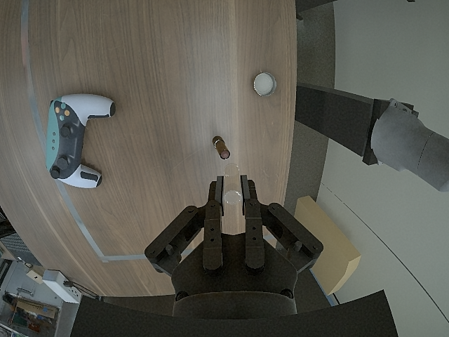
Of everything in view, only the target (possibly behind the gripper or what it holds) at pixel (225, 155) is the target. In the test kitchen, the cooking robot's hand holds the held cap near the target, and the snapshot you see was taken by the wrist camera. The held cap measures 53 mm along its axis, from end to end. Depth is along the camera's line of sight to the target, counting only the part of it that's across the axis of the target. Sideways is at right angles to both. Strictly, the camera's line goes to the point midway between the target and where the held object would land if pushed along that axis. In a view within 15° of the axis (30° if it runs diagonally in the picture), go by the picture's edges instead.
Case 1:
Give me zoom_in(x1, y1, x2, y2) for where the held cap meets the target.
zoom_in(190, 120, 290, 220)
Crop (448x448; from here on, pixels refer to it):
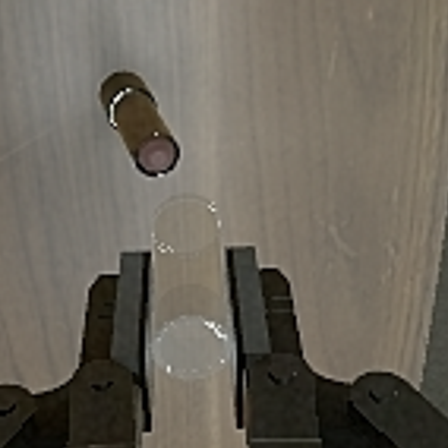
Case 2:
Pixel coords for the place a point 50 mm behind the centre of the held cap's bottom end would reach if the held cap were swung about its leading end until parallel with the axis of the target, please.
[244, 331]
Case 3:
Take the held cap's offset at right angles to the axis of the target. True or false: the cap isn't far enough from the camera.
True
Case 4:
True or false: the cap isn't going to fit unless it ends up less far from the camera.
False
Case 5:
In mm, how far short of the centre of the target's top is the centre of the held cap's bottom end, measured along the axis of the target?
46.7 mm
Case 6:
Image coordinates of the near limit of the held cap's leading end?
[172, 195]
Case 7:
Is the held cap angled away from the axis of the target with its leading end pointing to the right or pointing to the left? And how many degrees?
right, 13°
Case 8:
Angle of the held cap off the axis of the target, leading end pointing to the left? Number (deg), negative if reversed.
-13
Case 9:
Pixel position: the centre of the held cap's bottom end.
[186, 223]
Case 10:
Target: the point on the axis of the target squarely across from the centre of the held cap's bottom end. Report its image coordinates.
[198, 231]
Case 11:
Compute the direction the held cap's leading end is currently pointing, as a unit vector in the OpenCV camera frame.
[0.01, -0.50, 0.86]
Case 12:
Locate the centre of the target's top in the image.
[159, 159]
